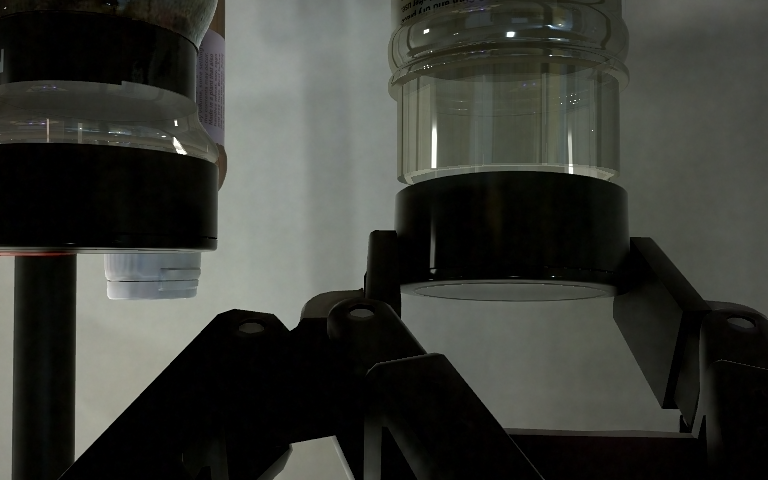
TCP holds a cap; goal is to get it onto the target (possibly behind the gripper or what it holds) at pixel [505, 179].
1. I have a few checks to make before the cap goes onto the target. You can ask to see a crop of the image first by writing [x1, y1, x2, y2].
[328, 0, 768, 440]
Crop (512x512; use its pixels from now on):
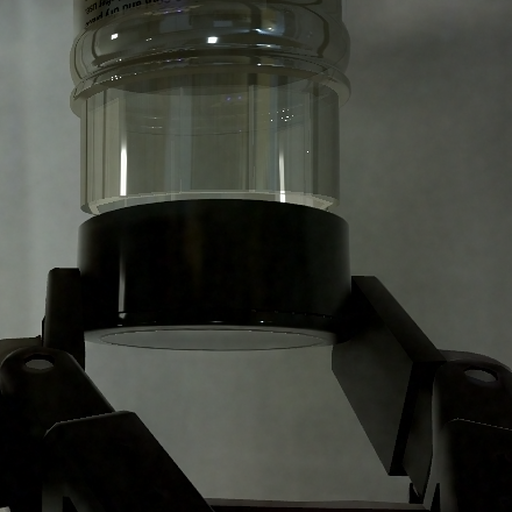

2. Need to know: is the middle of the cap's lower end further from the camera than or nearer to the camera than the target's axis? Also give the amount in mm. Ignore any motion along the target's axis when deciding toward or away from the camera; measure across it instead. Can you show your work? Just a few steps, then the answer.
Leading end at (209, 232), target at (207, 208)
Gap along the axis ≈ 4.5 mm
Pushed straight on, it lands at (209, 210)
Its miss has a component of 2.3 px further from the camera
Scale that way ≈ 0.6 px/mm
Offset = 2.3 / 0.6 = 3.8 mm
Answer: 3.8 mm further

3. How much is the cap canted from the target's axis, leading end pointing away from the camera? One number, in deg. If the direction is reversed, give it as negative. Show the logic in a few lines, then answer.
If it were straight, the cap would be seen about 85° from end-on
It's seen about 77° from end-on
Its back end leans 85 - 77 = 8° nearer to the camera, so its leading end points further from the camera
Answer: 8

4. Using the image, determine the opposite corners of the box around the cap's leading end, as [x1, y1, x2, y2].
[77, 198, 348, 258]

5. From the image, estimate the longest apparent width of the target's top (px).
246

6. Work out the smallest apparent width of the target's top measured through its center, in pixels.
29

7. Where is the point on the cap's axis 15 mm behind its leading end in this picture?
(209, 305)

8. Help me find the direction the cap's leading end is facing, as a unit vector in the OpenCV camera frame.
[0.03, -0.99, 0.17]

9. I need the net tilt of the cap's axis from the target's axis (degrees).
7
